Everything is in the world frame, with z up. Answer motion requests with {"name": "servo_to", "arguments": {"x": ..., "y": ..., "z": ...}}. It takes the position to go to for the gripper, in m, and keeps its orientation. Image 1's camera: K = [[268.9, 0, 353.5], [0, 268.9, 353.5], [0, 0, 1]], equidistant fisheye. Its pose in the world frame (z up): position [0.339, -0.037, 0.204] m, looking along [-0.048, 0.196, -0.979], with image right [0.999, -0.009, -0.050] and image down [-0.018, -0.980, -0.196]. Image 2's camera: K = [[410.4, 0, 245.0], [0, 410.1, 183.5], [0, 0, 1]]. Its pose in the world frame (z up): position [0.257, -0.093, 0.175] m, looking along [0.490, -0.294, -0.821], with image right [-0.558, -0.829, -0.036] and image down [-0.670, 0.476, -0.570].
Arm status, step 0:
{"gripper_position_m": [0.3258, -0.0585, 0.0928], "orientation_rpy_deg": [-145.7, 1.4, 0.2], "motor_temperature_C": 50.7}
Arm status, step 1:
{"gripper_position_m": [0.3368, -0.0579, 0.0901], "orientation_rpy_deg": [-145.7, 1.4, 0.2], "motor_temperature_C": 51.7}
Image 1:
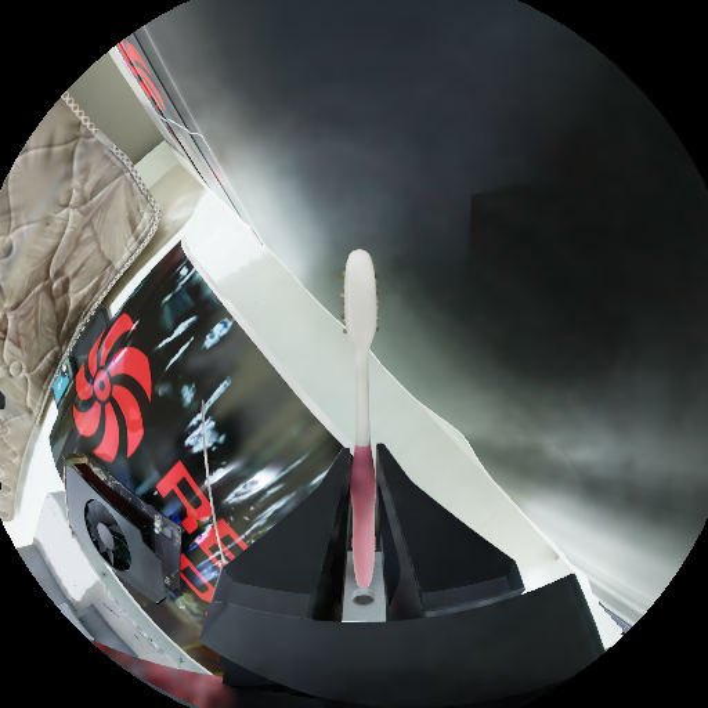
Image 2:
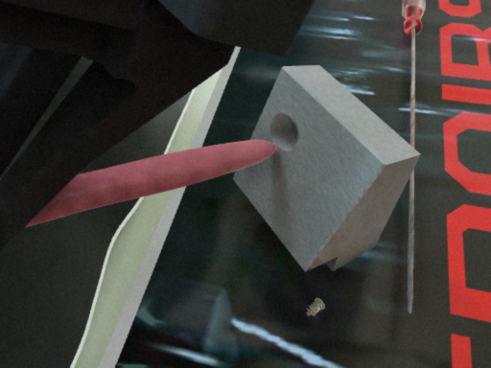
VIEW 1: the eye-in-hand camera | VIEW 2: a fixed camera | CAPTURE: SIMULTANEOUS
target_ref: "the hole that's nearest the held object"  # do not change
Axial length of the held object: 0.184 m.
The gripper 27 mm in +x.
{"name": "servo_to", "arguments": {"x": 0.3638, "y": -0.0579, "z": 0.0901}}
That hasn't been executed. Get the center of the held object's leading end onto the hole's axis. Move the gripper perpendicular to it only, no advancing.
{"name": "servo_to", "arguments": {"x": 0.3366, "y": -0.0608, "z": 0.0965}}
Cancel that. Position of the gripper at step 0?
[0.3258, -0.0585, 0.0928]
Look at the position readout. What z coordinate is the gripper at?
0.0901 m
